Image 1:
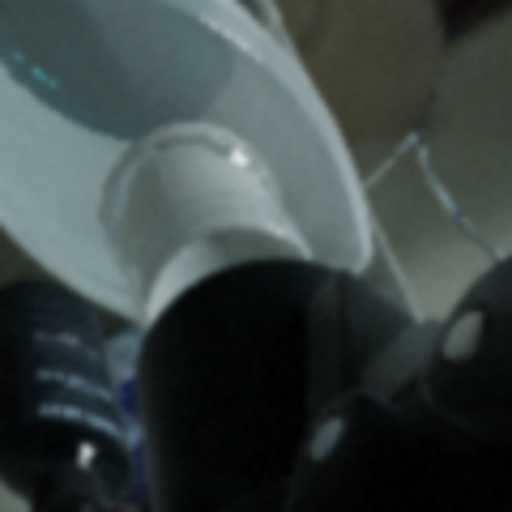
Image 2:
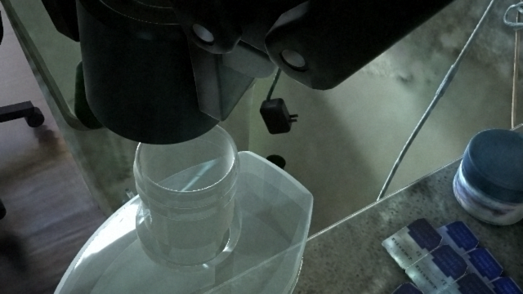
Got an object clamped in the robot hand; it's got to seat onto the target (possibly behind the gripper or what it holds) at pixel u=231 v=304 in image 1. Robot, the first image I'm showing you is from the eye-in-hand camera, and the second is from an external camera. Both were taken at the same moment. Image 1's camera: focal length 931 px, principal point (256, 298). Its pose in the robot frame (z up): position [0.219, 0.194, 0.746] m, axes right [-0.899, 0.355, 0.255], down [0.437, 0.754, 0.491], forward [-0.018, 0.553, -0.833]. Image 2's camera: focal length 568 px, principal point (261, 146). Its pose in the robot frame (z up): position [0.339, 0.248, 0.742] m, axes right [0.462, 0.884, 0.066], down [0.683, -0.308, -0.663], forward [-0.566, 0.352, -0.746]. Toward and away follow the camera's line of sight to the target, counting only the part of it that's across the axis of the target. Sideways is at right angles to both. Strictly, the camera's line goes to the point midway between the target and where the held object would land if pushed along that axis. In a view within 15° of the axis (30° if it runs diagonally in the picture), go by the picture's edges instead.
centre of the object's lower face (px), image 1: (264, 365)
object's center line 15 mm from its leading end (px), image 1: (282, 430)
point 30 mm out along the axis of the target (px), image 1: (274, 394)
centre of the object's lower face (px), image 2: (159, 89)
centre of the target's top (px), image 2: (186, 153)
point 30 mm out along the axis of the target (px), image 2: (183, 87)
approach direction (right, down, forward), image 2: [-0.07, 0.66, 0.75]
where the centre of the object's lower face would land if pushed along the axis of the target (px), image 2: (166, 158)
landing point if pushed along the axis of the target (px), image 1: (220, 274)

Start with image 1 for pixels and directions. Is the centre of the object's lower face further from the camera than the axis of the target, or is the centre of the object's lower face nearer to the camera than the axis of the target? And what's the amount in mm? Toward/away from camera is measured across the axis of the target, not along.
7.2 mm nearer

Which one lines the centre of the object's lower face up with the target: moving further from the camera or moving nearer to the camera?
further

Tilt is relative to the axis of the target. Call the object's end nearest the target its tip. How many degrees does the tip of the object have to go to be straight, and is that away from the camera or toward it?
3°, away from the camera

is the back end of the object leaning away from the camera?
yes

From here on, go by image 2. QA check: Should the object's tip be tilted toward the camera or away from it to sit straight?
The tip should be tilted 5° toward the camera.

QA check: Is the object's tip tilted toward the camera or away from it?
The tip is tilted 5° away from the camera.
